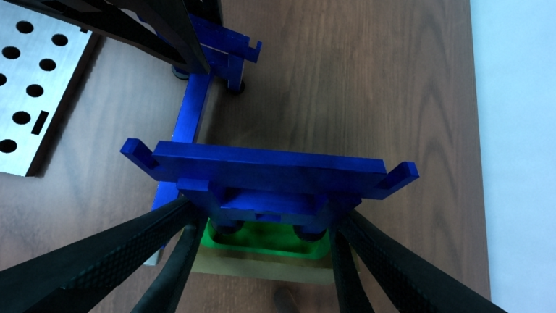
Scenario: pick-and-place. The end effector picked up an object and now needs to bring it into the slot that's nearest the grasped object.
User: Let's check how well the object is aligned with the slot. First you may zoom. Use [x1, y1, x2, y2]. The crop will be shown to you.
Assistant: [160, 80, 380, 300]
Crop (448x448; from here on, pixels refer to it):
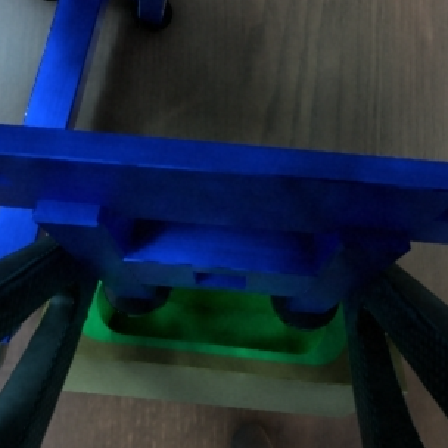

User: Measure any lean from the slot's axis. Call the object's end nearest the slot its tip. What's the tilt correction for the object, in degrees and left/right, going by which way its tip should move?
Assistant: 4° left

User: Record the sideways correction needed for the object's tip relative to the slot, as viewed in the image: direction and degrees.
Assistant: Left, 4°

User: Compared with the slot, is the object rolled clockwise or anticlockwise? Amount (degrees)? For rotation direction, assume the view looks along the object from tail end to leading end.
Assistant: 0°

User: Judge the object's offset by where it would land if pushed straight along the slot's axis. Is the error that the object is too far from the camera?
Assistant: Yes

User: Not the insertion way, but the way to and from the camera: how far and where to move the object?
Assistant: 2.1 mm closer to the camera

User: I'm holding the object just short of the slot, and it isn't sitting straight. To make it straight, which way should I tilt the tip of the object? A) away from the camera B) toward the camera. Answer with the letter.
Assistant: B

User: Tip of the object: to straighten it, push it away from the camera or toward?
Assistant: Toward

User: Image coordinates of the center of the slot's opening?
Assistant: (216, 304)

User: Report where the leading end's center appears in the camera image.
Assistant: (222, 287)

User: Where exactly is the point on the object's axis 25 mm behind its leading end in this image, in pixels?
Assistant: (222, 265)

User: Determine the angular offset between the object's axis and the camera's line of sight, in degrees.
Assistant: 12

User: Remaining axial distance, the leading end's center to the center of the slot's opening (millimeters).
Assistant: 9.5 mm

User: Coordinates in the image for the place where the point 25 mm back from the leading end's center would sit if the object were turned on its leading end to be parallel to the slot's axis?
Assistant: (236, 250)

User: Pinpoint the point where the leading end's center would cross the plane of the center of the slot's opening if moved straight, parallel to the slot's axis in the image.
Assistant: (217, 298)
